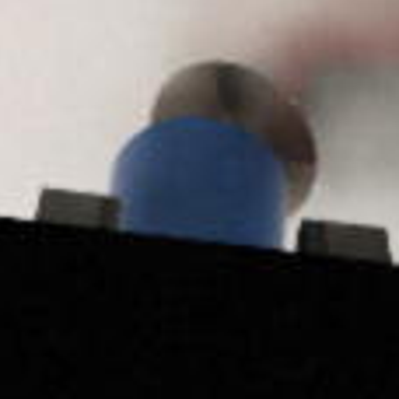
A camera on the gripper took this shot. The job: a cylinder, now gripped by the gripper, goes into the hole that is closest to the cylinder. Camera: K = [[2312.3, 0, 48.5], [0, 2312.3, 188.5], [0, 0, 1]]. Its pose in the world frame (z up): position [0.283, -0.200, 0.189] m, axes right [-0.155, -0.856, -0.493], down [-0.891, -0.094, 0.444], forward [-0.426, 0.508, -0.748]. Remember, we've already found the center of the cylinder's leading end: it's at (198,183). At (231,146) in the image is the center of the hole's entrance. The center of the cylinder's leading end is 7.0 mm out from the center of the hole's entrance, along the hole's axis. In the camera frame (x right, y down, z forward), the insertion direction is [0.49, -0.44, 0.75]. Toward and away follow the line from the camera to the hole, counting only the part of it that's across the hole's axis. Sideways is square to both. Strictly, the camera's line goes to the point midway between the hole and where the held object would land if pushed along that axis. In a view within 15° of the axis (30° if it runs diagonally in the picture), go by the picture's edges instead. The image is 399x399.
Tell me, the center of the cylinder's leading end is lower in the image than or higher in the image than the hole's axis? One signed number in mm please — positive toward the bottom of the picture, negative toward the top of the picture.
0.3
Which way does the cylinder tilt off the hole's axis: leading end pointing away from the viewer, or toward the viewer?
away
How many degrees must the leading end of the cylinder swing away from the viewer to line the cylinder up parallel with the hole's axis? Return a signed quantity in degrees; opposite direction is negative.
-6
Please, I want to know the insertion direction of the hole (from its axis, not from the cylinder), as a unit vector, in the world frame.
[0.00, 0.00, -1.00]
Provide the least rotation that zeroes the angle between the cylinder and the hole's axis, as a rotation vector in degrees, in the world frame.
[-21, 13, 0]
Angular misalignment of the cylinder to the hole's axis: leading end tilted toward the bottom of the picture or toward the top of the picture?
up
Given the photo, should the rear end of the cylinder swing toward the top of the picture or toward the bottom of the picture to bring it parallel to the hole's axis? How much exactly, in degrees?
24° up
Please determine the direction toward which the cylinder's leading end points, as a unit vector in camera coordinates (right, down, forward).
[0.11, -0.64, 0.76]
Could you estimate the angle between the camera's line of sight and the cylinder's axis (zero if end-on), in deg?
40
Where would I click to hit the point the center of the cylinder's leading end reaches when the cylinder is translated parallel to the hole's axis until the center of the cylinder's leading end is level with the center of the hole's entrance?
(232,149)
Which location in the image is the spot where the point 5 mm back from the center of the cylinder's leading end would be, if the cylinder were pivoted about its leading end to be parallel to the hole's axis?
(173,208)
